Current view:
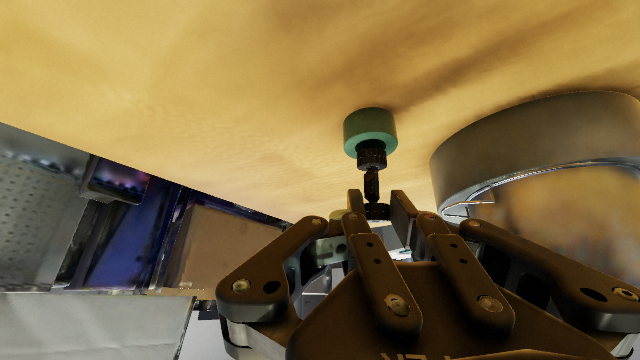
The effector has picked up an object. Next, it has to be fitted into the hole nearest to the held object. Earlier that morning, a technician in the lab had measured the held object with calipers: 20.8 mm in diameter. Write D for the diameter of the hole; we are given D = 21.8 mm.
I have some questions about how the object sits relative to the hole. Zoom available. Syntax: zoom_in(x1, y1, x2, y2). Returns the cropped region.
zoom_in(320, 100, 440, 220)
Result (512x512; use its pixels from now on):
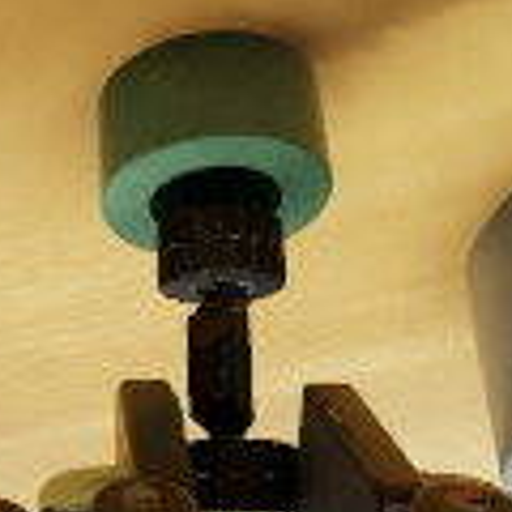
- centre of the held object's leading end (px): (218, 224)
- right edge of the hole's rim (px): (283, 195)
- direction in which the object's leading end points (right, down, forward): [0.01, -0.97, 0.25]
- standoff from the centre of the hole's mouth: 2.4 mm
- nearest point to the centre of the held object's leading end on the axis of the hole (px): (216, 215)
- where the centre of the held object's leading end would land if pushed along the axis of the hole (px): (217, 212)
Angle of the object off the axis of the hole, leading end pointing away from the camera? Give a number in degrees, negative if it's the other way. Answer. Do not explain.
-10
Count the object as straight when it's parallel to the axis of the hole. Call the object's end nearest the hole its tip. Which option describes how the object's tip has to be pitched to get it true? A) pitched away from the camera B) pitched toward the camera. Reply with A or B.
A
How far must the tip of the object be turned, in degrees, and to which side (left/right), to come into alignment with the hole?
2 degrees, left
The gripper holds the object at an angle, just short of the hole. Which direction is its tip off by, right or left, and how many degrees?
Right, 2 degrees
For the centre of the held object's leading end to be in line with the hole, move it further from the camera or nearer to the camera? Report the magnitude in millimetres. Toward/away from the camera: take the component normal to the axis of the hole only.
nearer, 2.9 mm
